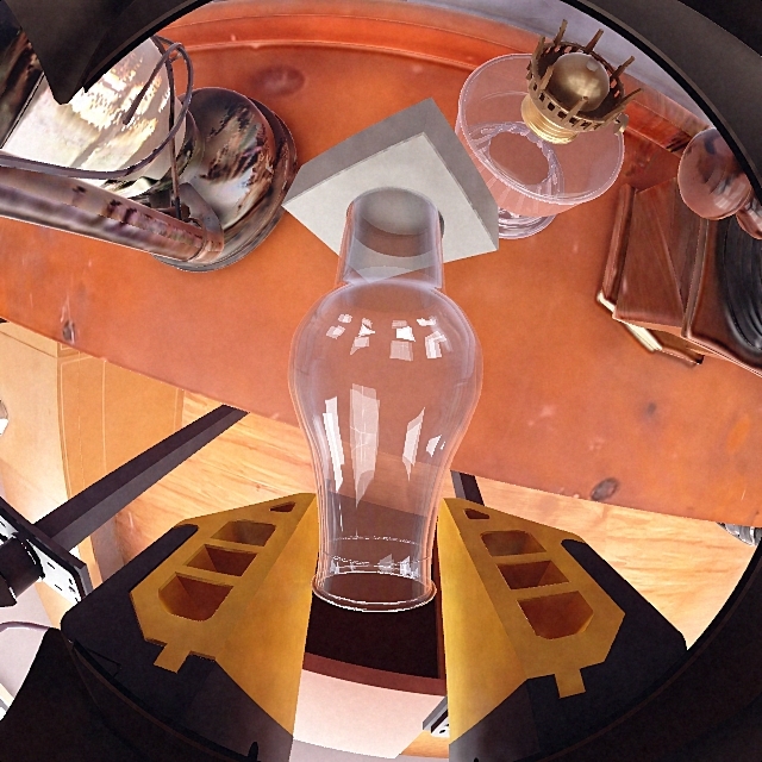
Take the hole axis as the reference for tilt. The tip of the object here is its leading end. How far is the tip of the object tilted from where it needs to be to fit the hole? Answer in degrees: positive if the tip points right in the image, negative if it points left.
-8°
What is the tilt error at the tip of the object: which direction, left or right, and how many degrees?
Left, 8°
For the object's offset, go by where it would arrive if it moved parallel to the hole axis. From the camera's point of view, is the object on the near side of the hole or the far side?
The near side.
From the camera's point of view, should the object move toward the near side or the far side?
Toward the far side.
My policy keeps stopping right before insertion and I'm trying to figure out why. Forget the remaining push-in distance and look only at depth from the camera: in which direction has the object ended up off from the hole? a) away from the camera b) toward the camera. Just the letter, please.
b
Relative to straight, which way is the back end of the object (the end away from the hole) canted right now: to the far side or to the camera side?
Far side
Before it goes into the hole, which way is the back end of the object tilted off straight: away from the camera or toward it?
The back end is tilted 8° away from the camera.
